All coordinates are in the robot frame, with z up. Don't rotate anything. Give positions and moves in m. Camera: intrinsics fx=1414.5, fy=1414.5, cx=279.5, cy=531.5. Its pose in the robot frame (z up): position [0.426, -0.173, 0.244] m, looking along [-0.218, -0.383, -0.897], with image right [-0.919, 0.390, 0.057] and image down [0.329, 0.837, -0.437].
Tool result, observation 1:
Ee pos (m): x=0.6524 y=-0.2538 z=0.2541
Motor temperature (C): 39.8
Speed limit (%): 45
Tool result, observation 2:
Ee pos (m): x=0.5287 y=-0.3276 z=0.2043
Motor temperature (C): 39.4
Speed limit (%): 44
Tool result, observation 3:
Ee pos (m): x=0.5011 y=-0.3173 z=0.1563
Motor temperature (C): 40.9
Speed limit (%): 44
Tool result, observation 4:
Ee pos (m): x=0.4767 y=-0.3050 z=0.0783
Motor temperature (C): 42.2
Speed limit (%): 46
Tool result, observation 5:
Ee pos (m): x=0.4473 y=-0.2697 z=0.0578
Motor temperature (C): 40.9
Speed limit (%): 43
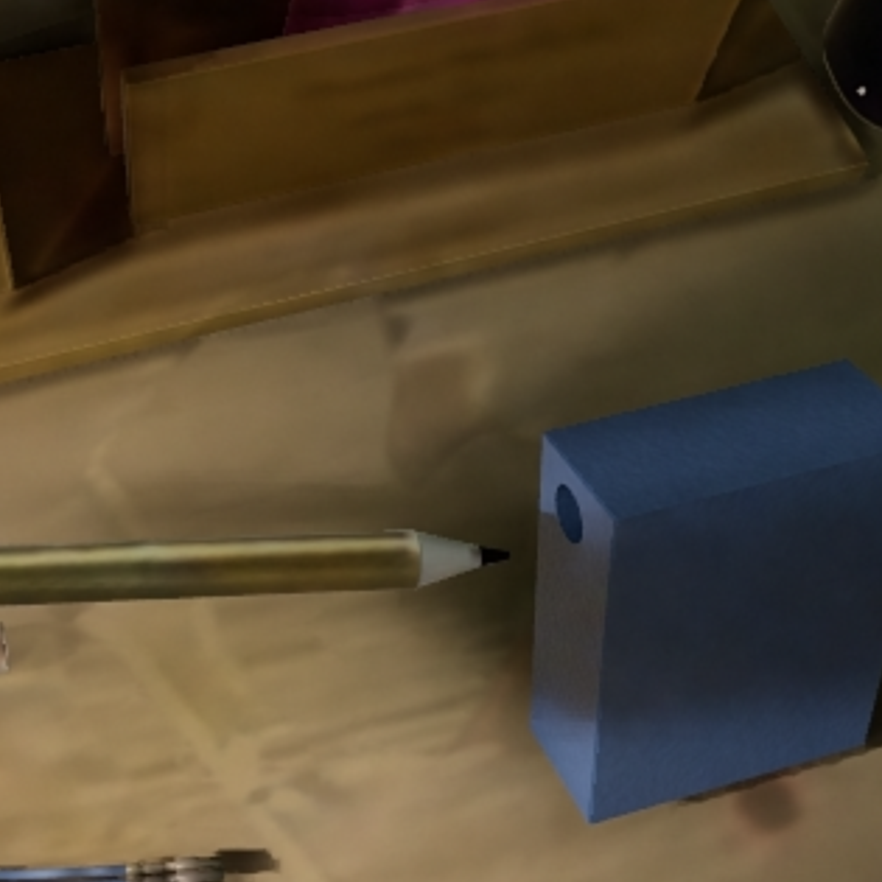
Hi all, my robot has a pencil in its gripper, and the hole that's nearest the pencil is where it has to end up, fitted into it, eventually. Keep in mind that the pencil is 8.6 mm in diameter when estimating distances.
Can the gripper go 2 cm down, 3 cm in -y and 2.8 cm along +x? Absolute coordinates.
x=0.4753 y=-0.2997 z=0.0378

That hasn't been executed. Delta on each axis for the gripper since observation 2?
x=-0.0814 y=0.0579 z=-0.1465

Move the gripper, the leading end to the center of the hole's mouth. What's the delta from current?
x=-0.0125 y=-0.0038 z=-0.0027
